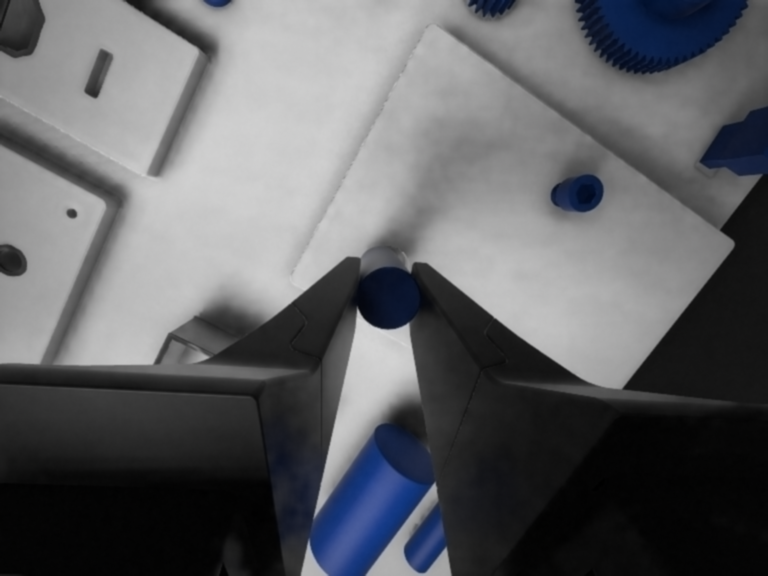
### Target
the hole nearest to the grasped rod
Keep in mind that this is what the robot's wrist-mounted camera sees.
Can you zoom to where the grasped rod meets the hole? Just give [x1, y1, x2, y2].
[340, 190, 460, 310]
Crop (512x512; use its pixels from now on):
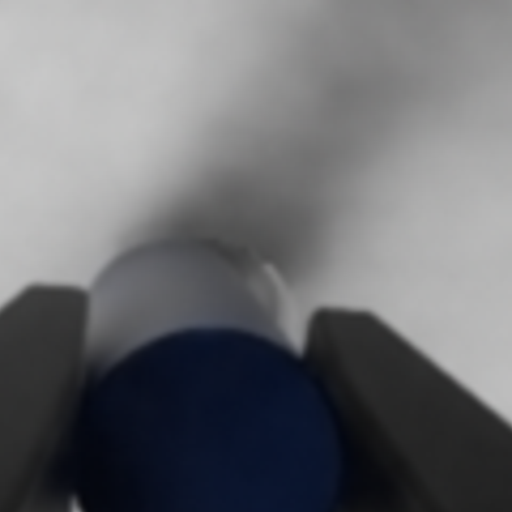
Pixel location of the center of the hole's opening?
[205, 332]
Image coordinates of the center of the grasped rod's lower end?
[168, 328]
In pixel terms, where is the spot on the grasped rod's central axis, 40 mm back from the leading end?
[199, 429]
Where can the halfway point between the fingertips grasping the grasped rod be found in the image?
[169, 365]
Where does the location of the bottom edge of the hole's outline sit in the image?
[204, 421]
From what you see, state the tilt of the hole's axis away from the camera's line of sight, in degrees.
10°
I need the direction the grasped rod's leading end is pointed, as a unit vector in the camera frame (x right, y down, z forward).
[-0.06, -0.22, 0.97]
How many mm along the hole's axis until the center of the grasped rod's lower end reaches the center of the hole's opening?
Unclear when looking along the axis: about 0 to 13 mm. A look from the side would help.
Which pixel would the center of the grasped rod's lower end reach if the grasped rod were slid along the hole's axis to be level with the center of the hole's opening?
[167, 323]
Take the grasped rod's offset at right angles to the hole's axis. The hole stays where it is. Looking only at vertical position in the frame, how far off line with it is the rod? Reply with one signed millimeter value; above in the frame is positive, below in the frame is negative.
+0.8 mm
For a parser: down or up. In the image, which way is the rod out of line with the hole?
up
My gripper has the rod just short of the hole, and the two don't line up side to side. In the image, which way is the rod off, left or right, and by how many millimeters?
Left, 3.5 mm
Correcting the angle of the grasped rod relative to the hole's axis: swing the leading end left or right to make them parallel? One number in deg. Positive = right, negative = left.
1
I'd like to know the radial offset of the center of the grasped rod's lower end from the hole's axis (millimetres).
3.6 mm
